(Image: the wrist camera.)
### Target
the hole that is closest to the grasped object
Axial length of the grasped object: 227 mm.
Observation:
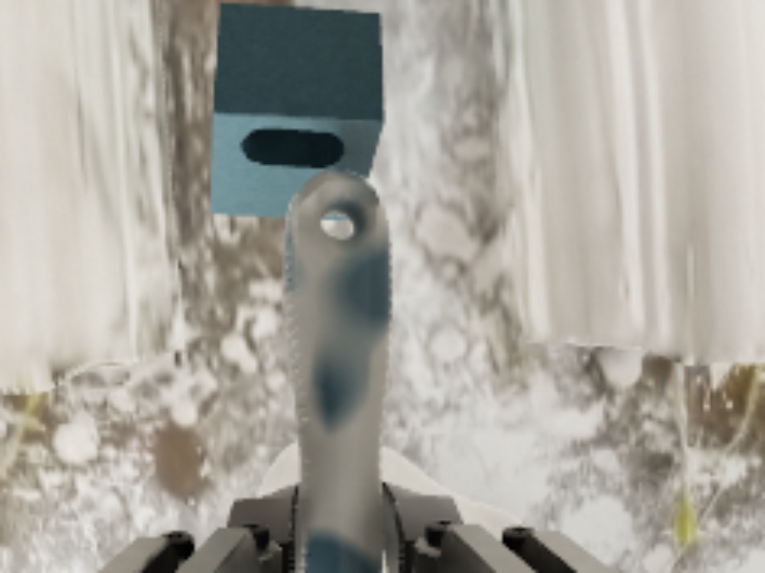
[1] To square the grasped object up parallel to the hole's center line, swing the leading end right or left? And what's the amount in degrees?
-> 1 deg right
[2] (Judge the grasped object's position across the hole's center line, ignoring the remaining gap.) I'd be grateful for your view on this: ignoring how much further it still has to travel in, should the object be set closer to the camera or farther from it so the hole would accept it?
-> farther
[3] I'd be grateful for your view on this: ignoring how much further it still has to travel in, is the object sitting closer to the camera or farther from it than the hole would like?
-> closer
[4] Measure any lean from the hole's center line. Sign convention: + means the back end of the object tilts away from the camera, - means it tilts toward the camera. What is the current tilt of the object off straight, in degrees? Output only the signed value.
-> +8
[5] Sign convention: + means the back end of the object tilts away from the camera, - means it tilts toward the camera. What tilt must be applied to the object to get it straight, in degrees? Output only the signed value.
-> -8
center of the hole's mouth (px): x=292, y=148
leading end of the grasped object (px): x=337, y=173
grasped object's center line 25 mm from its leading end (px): x=339, y=269
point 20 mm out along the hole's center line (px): x=291, y=216
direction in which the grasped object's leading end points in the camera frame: [-0.02, -0.98, 0.20]
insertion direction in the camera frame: [0.00, -0.94, 0.33]
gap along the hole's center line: 9.4 mm
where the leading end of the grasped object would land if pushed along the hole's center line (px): x=336, y=142
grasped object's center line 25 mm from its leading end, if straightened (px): x=337, y=263
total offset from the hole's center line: 11.4 mm
